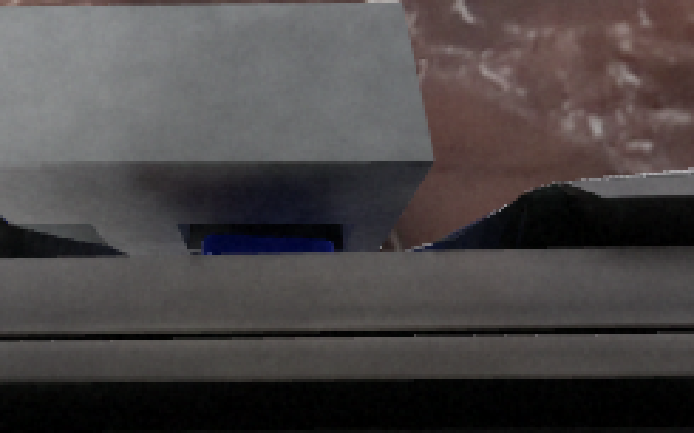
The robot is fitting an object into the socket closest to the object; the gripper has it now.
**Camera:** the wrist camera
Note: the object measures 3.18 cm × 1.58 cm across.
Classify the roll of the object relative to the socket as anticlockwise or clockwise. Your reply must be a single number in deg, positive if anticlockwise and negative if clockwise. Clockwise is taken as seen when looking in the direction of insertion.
-9
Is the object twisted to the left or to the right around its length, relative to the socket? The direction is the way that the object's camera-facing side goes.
right
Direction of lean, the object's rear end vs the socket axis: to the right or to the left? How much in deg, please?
0°
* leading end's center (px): [267, 243]
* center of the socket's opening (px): [265, 237]
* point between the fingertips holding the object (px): [273, 325]
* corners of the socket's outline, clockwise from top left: [176, 223], [355, 223], [343, 250], [187, 250]
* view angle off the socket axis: 73°
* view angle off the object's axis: 74°
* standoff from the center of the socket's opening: 0.6 mm
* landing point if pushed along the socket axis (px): [267, 240]
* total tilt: 0°
